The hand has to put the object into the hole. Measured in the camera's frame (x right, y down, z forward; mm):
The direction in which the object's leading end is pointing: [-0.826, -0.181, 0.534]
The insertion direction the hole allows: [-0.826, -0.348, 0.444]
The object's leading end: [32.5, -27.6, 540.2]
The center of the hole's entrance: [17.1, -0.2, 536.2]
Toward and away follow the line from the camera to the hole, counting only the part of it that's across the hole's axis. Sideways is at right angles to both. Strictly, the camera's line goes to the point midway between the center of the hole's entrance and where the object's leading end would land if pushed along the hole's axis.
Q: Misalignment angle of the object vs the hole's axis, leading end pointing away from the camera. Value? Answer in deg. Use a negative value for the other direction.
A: 6
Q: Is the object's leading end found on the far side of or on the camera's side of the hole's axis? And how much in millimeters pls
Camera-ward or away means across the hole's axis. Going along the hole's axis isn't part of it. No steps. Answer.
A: Far side, 6.5 mm
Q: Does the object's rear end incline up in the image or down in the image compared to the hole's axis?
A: Up
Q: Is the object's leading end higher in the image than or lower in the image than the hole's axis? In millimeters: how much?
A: Higher, 31.0 mm
